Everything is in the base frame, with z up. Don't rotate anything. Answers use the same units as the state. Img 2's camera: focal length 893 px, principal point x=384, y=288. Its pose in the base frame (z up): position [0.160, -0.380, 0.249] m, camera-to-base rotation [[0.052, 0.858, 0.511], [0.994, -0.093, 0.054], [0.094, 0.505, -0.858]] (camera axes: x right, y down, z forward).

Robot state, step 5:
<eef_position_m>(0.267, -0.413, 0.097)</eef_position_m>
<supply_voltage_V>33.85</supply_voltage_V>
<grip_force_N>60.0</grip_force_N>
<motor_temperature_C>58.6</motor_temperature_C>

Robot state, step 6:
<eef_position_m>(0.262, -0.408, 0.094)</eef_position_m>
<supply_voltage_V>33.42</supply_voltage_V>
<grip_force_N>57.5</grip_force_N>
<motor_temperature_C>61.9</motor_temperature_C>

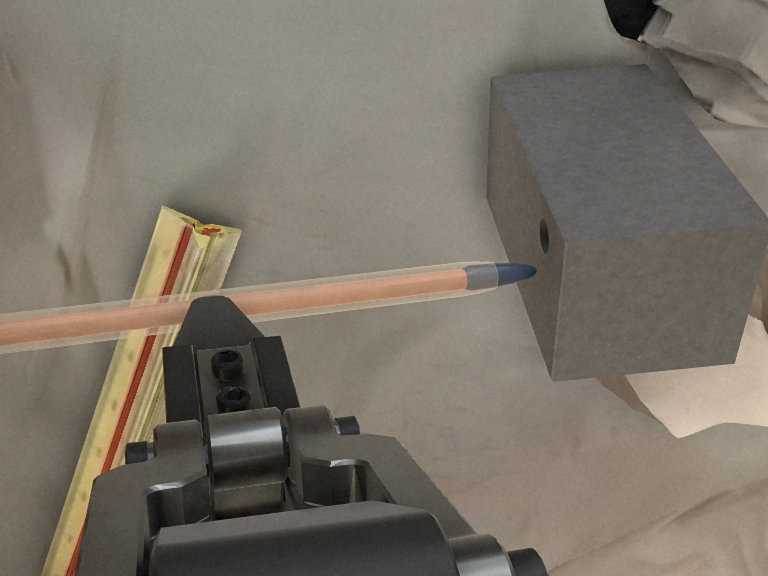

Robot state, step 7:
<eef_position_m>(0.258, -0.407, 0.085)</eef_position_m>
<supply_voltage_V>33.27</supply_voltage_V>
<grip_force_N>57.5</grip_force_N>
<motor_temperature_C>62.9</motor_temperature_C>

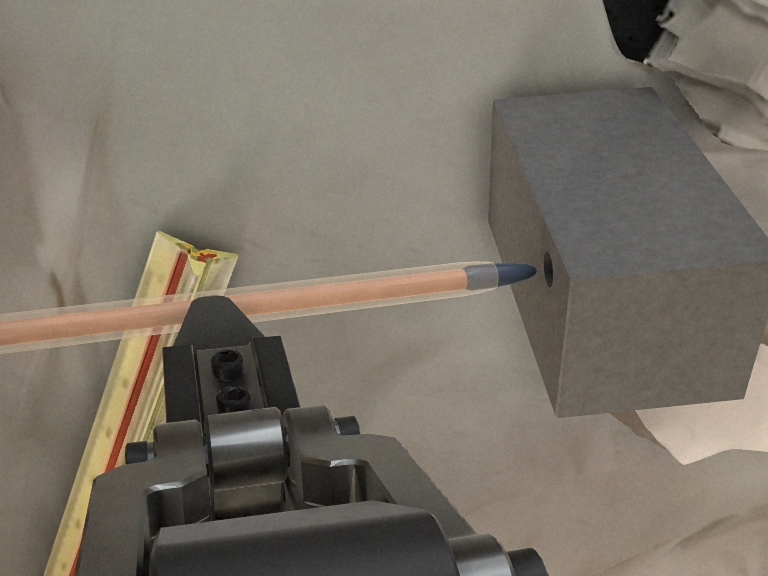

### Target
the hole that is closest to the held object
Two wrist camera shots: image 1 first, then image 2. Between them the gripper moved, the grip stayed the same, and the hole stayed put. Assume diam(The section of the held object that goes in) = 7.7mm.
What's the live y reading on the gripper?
-0.407 m
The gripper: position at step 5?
(0.267, -0.413, 0.097)
